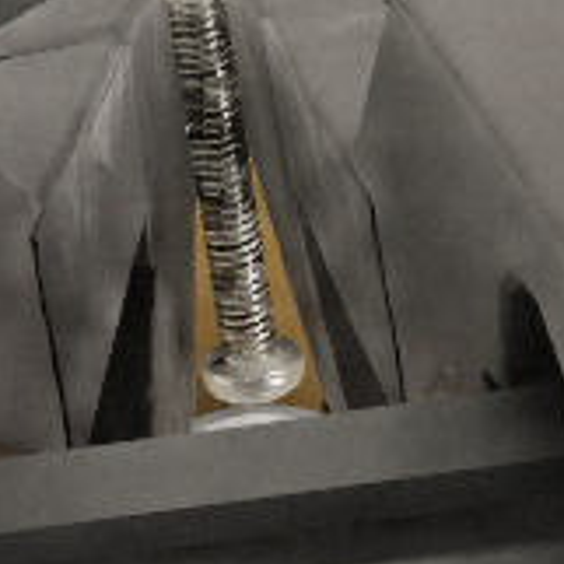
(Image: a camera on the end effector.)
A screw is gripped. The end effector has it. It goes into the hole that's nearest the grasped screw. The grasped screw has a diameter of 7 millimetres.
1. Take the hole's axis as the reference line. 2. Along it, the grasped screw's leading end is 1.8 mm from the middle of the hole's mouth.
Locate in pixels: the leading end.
[256, 392]
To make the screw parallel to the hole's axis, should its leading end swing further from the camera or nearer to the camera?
Further
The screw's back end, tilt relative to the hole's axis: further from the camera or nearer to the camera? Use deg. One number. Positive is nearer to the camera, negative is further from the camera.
-5
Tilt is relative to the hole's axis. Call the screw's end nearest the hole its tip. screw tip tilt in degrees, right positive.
4
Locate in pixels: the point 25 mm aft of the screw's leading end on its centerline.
[202, 43]
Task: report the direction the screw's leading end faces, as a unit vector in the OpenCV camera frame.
[0.16, 0.98, 0.15]
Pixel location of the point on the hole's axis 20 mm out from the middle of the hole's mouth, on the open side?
[237, 179]
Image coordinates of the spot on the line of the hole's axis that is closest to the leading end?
[257, 436]
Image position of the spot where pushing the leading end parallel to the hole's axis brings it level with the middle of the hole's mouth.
[258, 415]
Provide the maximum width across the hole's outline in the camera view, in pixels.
175 px
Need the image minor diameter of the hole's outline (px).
96 px
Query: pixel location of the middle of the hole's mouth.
[259, 460]
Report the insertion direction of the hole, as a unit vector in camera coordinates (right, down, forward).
[0.08, 0.97, 0.24]
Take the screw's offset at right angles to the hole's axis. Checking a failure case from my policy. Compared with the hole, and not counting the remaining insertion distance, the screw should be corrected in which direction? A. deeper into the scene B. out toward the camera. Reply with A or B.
B
